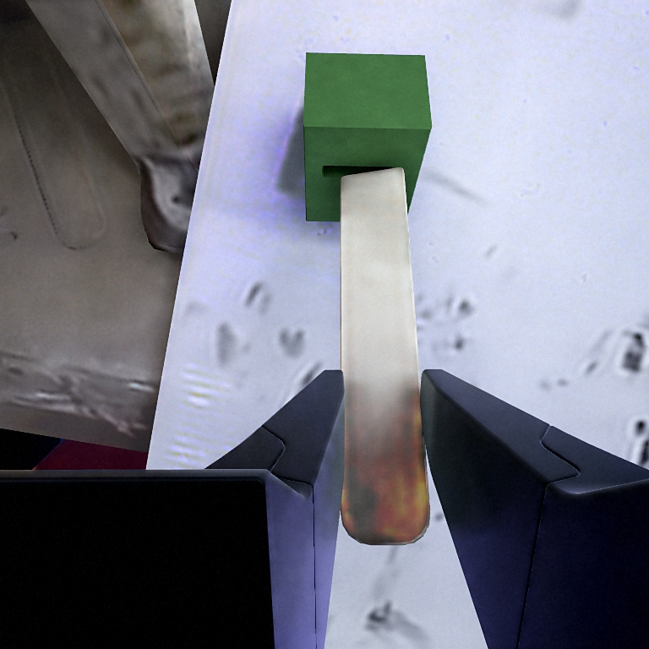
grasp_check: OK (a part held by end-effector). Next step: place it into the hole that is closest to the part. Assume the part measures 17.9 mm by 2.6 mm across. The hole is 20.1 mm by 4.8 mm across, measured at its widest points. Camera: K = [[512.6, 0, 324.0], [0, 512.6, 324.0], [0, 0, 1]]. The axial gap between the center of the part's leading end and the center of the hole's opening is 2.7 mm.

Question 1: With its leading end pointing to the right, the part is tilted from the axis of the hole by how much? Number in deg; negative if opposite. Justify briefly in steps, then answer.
Leading end at [371, 173]
50 mm back along its center line: [378, 333]
If it were straight, that would be at [377, 338]
The difference has a component of 0.8 px to the right
At about 4.21 px/mm, that's 0.8 / 4.21 = 0.2 mm
Its rear end leans asin(0.2 / 50) = 0° that way
Answer: 0
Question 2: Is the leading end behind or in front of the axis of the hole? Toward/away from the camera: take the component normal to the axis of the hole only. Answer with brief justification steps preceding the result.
Leading end at [371, 173], hole at [357, 172]
Gap along the axis ≈ 2.7 mm
Pushed straight in, it lands at [371, 166]
Its miss has a component of 5.0 px toward the viewer
Scale that way ≈ 2.4 px/mm
Offset = 5.0 / 2.4 = 2.1 mm
Answer: In front
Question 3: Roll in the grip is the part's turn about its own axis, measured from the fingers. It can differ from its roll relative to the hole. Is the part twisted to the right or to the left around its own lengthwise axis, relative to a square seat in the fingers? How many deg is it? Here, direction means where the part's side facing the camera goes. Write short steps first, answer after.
Across its leading end, its midline runs from [340, 178] to [403, 168]
Square in the fingers, that would run from [339, 173] to [403, 173]
So it's rolled about 13° to the left
Answer: Left, 13°
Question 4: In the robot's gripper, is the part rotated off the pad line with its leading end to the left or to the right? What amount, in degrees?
Right, 1°
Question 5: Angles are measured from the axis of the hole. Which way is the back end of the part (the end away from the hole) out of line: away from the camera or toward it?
Toward it
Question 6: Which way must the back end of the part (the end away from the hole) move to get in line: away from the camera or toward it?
Away from the camera
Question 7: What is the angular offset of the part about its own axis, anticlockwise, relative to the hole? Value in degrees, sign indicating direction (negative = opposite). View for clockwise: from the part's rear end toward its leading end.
14
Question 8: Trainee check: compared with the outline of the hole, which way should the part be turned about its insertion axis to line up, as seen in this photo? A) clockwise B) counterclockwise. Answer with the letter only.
A
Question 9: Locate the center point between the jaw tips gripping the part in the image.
[377, 393]
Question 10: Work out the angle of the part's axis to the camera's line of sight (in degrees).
47°
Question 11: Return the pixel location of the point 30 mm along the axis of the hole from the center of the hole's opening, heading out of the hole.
[358, 261]
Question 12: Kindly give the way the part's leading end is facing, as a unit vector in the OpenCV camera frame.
[0.01, -0.89, 0.46]
